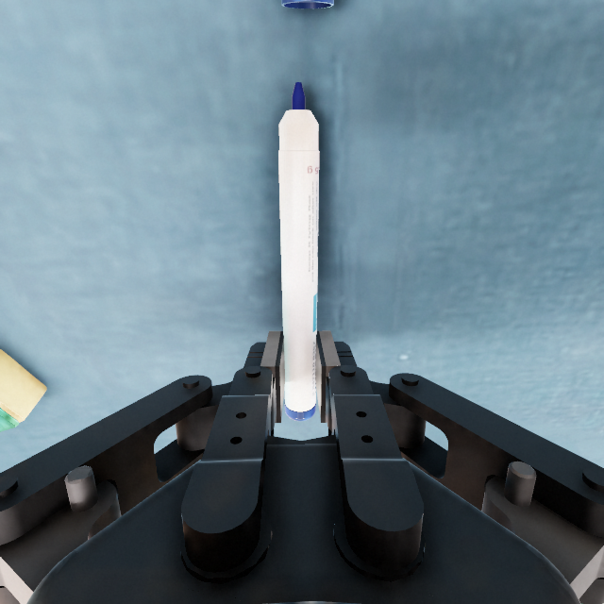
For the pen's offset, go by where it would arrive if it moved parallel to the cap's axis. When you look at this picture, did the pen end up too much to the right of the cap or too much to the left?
left
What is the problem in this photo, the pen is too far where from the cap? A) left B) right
A
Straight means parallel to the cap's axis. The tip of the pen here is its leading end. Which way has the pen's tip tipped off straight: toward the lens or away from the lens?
Away from the lens, by 10°.
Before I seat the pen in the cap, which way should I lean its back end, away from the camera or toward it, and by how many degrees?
Away from the camera, by 10 degrees.
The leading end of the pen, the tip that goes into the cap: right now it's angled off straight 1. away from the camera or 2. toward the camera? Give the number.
1
